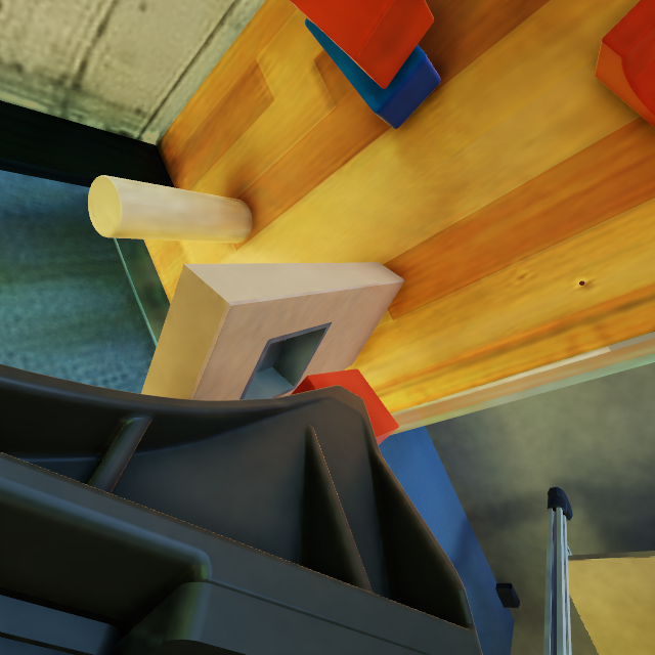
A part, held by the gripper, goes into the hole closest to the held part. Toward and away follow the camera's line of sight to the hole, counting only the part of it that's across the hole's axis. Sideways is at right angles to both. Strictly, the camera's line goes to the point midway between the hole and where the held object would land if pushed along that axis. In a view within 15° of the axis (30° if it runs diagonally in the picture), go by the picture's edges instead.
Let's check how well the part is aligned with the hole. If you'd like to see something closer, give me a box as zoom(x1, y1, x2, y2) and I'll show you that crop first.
zoom(210, 300, 420, 510)
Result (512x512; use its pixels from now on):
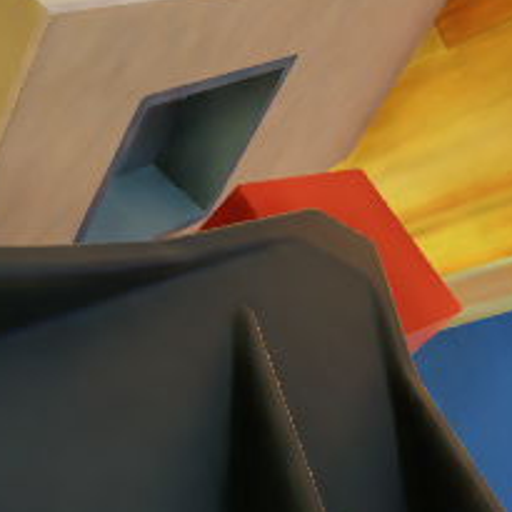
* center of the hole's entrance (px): x=180, y=167
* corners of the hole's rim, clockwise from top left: x=148, y=107, x=285, y=66, x=204, y=212, x=63, y=280
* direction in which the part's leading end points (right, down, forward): [-0.54, -0.73, 0.42]

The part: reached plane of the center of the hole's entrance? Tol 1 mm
no
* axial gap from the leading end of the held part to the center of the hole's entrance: 14.1 mm
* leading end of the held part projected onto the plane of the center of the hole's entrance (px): x=188, y=174

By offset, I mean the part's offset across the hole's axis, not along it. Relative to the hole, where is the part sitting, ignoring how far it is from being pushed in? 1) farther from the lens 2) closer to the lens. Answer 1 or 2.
1

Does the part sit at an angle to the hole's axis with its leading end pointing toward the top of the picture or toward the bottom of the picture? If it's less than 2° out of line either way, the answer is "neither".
up

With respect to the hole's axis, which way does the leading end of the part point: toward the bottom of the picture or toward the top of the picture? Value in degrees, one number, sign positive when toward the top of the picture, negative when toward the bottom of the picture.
14.5

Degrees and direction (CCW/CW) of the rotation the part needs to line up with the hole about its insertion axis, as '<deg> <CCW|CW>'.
2.4 CCW

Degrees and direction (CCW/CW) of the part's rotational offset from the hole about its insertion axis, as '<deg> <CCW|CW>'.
2.4 CW

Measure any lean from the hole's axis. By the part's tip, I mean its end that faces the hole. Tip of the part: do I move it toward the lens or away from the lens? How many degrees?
Toward the lens, 3.6°

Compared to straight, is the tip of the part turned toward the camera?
No
